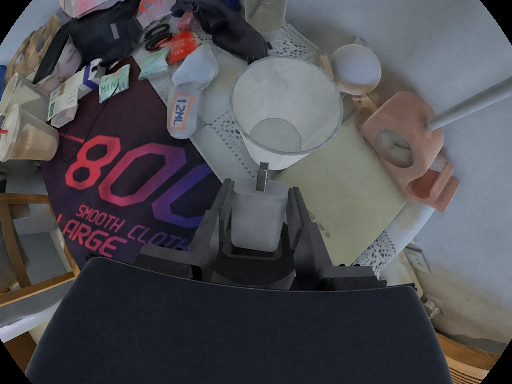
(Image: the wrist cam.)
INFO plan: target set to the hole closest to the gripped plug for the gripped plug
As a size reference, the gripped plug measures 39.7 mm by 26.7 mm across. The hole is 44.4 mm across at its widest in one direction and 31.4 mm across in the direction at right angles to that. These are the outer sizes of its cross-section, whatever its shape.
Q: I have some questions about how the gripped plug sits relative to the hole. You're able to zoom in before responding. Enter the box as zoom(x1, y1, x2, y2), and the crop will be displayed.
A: zoom(170, 170, 310, 310)
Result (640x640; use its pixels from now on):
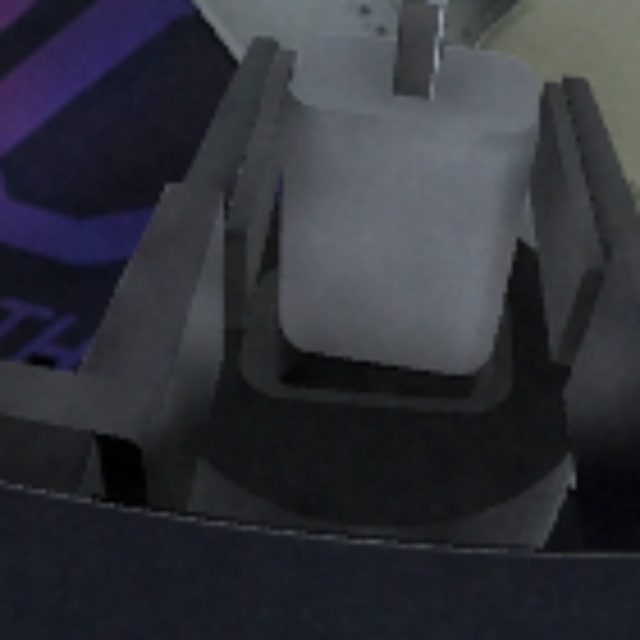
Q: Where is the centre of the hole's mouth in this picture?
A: (379, 333)
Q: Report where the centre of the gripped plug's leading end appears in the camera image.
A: (389, 319)
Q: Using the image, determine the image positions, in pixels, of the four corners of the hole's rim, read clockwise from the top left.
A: (278, 270), (488, 287), (493, 402), (255, 383)
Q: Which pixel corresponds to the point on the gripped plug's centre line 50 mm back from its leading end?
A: (415, 96)
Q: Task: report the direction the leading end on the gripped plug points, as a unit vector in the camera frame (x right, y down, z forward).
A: [-0.08, 0.85, 0.52]
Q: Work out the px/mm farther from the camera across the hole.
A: 3.7
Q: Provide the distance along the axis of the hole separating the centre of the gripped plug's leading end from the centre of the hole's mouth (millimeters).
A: 6.1 mm
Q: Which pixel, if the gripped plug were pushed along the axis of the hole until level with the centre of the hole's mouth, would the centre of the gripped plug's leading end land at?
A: (388, 341)
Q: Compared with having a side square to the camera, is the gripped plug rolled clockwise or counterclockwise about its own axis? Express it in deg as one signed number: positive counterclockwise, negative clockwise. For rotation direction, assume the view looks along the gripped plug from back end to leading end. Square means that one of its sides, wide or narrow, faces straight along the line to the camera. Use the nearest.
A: -3
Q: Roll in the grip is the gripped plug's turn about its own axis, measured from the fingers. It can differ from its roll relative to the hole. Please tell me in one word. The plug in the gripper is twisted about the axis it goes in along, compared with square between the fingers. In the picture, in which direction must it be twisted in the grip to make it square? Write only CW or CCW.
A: CCW
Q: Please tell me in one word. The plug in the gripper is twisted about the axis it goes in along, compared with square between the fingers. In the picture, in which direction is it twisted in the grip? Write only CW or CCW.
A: CW
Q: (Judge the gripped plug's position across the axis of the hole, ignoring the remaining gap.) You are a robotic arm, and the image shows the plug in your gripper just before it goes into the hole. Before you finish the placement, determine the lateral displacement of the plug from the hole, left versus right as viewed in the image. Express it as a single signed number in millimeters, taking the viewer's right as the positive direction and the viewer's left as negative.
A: +1.8 mm
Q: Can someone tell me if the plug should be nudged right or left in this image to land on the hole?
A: It should be nudged left.
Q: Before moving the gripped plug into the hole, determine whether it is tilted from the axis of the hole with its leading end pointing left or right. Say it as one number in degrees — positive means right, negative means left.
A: -1
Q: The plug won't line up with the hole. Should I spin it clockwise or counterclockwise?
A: Spin it 5° counterclockwise.
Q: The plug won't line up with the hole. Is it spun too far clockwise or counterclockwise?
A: It's spun 5° too far clockwise.
